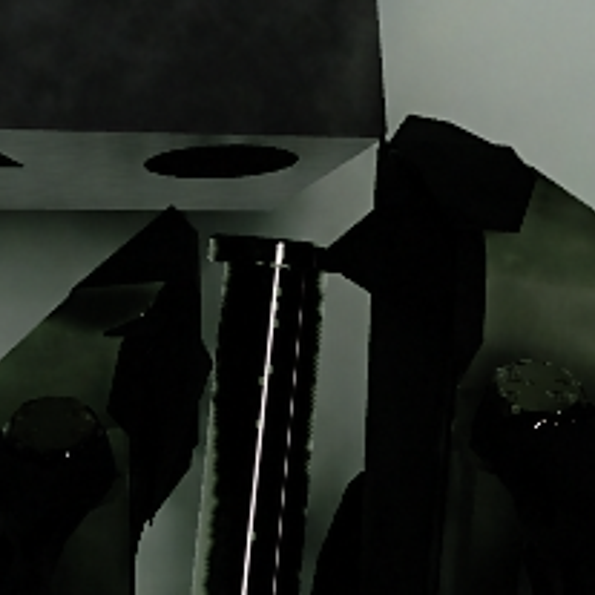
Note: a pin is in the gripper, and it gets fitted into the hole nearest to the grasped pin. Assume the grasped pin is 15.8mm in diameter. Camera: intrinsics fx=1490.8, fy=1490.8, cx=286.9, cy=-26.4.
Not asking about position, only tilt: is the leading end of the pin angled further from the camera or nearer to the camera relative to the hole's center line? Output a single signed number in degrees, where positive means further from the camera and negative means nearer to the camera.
-8

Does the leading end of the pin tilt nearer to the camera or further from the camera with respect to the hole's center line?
nearer

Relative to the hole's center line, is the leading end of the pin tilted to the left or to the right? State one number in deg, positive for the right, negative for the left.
8

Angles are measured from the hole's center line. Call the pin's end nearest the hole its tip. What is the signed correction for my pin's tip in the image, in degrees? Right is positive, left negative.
-8°

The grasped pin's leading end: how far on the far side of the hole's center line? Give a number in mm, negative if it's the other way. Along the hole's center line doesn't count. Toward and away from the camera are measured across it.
-2.0

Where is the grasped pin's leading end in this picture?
[278, 240]

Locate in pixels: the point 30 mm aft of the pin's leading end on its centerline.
[253, 512]

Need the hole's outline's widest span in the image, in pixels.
153 px

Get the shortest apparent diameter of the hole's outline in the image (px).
32 px

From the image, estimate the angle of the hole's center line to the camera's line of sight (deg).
78°

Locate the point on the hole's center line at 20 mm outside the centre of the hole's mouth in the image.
[227, 334]

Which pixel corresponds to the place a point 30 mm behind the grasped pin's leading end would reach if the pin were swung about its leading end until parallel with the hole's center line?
[292, 516]

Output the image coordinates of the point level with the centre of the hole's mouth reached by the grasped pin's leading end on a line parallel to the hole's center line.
[274, 156]
